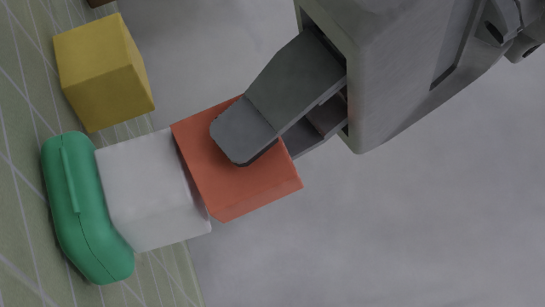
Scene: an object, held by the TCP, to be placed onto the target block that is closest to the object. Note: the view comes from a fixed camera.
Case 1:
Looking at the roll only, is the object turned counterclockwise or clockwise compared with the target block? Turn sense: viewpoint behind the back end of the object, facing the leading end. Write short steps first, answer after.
Across its leading end, its midline runs from (176, 133) to (216, 220)
Matched to the target block, that would run from (180, 138) to (213, 216)
So it's rolled about 18° counterclockwise
=> counterclockwise

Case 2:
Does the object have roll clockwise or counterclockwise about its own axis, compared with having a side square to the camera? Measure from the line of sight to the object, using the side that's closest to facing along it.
clockwise

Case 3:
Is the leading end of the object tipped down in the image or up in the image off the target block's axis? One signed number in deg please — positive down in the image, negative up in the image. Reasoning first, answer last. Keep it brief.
Leading end at (196, 176)
30 mm back along its center line: (270, 141)
If it were straight, that would be at (273, 148)
The difference has a component of 7.4 px up in the image
At about 2.75 px/mm, that's 7.4 / 2.75 = 2.7 mm
Its back end leans asin(2.7 / 30) = 5° that way, so its leading end points down in the image
=> 5

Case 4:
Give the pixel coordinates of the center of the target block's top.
(192, 178)

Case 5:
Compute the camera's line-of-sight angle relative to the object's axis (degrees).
86°

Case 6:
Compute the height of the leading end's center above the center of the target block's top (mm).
1.9 mm

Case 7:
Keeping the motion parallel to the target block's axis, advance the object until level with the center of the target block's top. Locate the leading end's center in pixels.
(191, 178)
